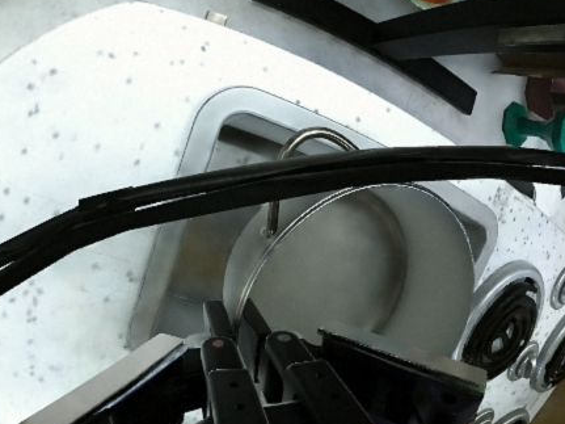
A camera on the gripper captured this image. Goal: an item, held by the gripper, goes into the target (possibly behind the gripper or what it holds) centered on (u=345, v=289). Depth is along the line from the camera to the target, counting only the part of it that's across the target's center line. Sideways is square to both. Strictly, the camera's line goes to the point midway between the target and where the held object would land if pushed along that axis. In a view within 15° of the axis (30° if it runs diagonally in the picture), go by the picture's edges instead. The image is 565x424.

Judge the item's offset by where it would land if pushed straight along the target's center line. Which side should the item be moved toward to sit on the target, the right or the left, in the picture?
right
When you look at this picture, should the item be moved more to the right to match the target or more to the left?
right
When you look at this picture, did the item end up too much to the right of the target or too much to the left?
left
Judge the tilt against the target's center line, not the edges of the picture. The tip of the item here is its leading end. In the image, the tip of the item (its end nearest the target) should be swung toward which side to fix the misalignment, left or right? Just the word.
right
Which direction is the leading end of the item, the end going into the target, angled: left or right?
left
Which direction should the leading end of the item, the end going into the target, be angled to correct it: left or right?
right
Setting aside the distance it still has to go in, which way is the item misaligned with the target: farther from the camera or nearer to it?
Nearer
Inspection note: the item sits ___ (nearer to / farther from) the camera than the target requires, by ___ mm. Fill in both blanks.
Nearer to, 32.0 mm
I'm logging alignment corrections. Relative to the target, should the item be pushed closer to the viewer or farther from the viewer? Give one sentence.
It should be pushed farther from the viewer.
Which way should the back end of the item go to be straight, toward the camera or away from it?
Away from the camera, by 3°.
